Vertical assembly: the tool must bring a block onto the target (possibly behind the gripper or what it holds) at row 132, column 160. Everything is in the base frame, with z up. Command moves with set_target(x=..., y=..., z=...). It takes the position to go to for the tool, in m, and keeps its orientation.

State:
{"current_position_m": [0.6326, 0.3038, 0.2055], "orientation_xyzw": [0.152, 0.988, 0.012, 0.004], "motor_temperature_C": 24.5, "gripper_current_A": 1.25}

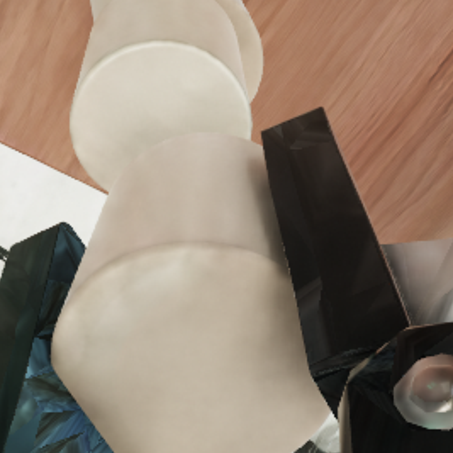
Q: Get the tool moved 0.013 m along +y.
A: set_target(x=0.6326, y=0.3168, z=0.2055)
